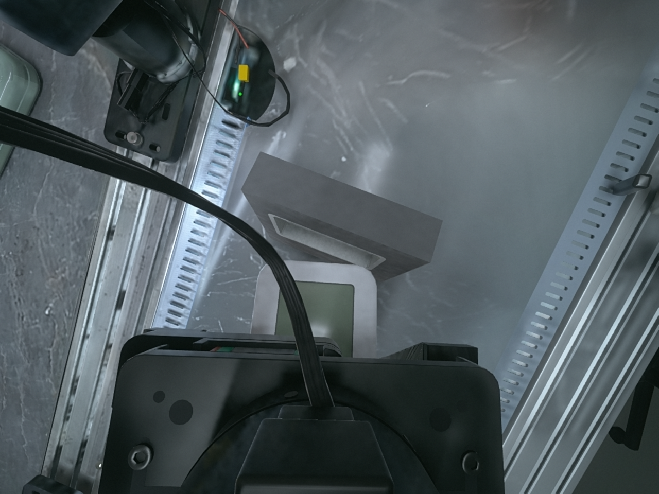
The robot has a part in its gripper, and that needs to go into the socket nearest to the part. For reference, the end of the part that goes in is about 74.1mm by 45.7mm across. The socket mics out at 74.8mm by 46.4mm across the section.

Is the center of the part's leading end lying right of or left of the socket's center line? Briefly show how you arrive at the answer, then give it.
Leading end at (318, 268), socket at (325, 244)
Gap along the axis ≈ 18.0 mm
Pushed straight in, it lands at (327, 245)
Its miss has a component of 2.6 px right
Scale that way ≈ 1.38 px/mm
Offset = 2.6 / 1.38 = 1.9 mm
Answer: right
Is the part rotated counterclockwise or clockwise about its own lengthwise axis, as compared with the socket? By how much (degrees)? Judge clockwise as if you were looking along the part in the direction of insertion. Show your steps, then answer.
Across its leading end, its midline runs from (275, 265) to (360, 271)
Matched to the socket, that would run from (275, 265) to (360, 271)
So it's rolled about 0°
Answer: 0°
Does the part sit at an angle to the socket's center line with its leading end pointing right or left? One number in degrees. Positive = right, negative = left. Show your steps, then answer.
Leading end at (318, 268)
30 mm back along its center line: (315, 312)
If it were straight, that would be at (302, 309)
The difference has a component of 13.3 px right
At about 1.47 px/mm, that's 13.3 / 1.47 = 9.0 mm
Its tail end leans asin(9.0 / 30) = 17° that way, so its leading end points left
Answer: -17
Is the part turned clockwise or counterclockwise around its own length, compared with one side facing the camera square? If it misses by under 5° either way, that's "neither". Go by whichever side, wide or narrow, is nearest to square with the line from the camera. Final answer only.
neither
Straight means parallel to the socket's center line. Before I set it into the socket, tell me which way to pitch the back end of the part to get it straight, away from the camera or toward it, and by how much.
Away from the camera by 4°
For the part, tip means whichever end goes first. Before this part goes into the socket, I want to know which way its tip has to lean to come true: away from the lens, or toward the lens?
Toward the lens
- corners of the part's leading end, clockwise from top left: (271, 258), (366, 264), (355, 276), (279, 271)
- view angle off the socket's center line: 76°
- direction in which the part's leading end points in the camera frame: [0.05, -0.96, 0.29]
